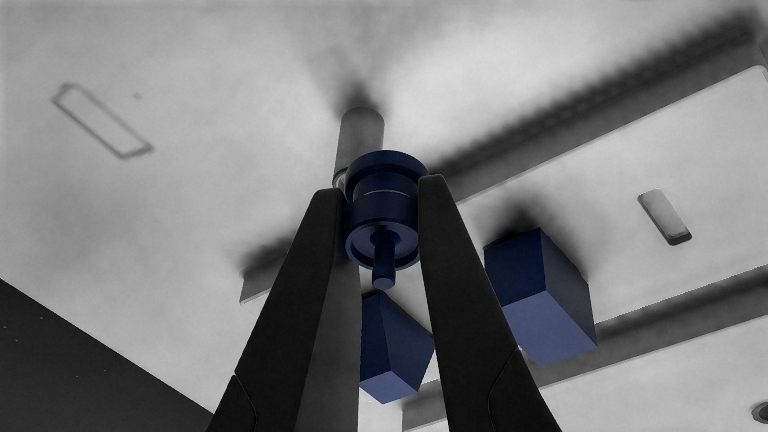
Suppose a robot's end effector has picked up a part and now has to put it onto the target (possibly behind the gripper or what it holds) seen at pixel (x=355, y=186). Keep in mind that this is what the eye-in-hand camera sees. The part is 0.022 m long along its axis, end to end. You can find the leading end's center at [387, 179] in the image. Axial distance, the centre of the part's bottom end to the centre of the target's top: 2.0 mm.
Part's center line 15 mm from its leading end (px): [384, 246]
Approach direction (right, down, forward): [0.06, -0.72, 0.69]
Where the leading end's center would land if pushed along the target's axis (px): [388, 171]
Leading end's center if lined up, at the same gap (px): [354, 194]
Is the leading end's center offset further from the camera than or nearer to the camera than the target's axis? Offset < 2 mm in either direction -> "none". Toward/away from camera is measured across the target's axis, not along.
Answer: Nearer
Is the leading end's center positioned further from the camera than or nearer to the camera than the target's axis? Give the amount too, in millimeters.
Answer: 4.3 mm nearer
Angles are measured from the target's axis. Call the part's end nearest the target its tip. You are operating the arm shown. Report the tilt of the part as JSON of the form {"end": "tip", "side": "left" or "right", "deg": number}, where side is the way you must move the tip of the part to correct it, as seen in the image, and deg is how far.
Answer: {"end": "tip", "side": "right", "deg": 1.5}
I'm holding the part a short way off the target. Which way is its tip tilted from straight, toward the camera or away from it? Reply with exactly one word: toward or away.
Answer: toward
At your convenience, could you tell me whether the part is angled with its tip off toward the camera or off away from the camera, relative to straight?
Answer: Toward
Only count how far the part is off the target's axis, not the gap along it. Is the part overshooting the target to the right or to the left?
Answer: right
